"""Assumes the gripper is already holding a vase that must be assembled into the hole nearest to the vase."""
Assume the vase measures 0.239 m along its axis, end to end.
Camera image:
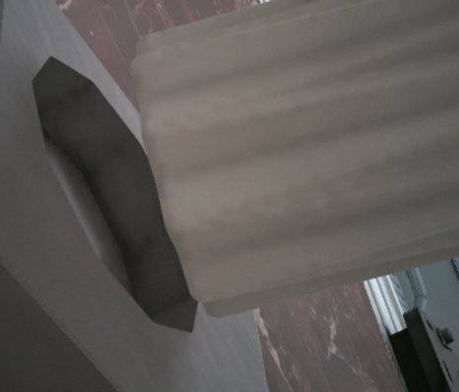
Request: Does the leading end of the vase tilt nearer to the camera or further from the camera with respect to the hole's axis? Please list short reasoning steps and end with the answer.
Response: If it were straight, the vase would be seen about 75° from end-on
It's seen about 83° from end-on
Its tail end leans 83 - 75 = 8° further from the camera, so its leading end points nearer to the camera
Final answer: Nearer
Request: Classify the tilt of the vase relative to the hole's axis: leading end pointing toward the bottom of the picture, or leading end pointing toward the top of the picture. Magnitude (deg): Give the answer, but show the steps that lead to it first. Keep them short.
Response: Leading end at (170, 179)
50 mm back along its center line: (342, 134)
If it were straight, that would be at (326, 97)
The difference has a component of 40.4 px toward the bottom of the picture
At about 3.61 px/mm, that's 40.4 / 3.61 = 11.2 mm
Its tail end leans asin(11.2 / 50) = 13° that way, so its leading end points toward the top of the picture
Final answer: 13° up
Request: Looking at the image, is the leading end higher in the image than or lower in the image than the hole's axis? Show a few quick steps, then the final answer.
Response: Leading end at (170, 179), hole at (121, 193)
Gap along the axis ≈ 14.4 mm
Pushed straight in, it lands at (128, 202)
Its miss has a component of 11.2 px toward the bottom of the picture
Scale that way ≈ 3.49 px/mm
Offset = 11.2 / 3.49 = 3.2 mm
Final answer: Lower
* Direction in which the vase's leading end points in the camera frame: [-0.96, 0.25, 0.14]
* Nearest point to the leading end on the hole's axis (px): (163, 170)
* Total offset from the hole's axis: 3.7 mm
